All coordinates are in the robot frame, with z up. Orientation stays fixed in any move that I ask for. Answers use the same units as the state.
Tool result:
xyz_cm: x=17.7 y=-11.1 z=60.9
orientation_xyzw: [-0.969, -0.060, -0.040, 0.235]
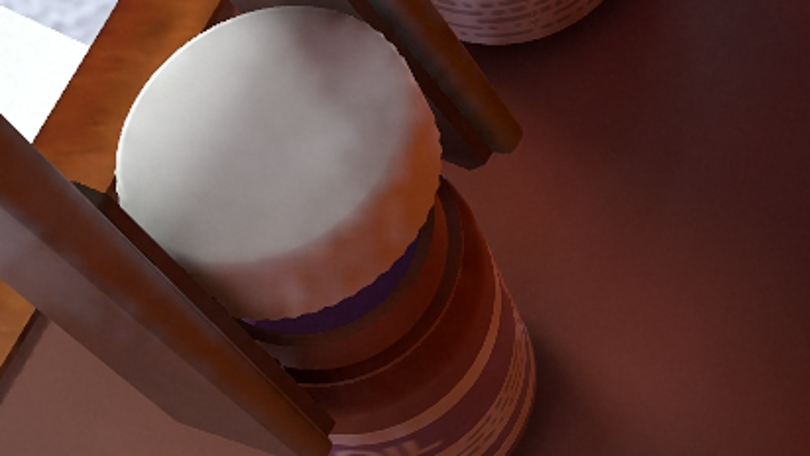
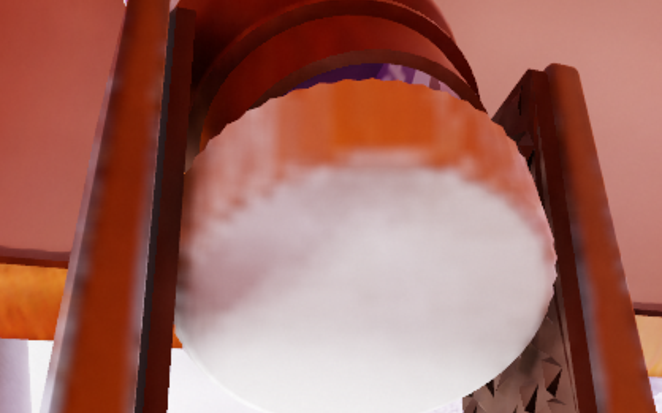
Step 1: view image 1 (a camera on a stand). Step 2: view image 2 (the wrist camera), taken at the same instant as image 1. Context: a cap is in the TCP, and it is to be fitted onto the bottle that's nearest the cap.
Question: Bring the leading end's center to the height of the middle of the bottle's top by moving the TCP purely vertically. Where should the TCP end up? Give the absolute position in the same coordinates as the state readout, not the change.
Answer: x=17.7 y=-11.1 z=60.2
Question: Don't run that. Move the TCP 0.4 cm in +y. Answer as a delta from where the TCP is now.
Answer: x=0.0 y=0.4 z=0.0
